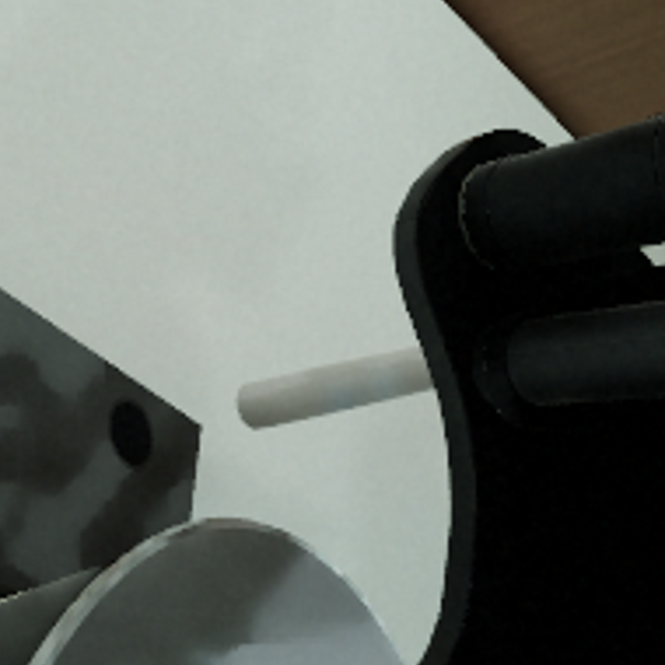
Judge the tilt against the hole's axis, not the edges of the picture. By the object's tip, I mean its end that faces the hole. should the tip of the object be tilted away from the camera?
no
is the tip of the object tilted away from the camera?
yes
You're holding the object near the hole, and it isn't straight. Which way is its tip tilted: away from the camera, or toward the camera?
away
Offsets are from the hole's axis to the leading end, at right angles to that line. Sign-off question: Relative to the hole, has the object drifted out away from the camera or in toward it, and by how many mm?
Out away from the camera, 5.4 mm
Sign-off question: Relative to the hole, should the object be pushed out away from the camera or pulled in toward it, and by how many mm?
In toward the camera, 5.4 mm
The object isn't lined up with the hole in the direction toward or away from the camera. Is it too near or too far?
Too far
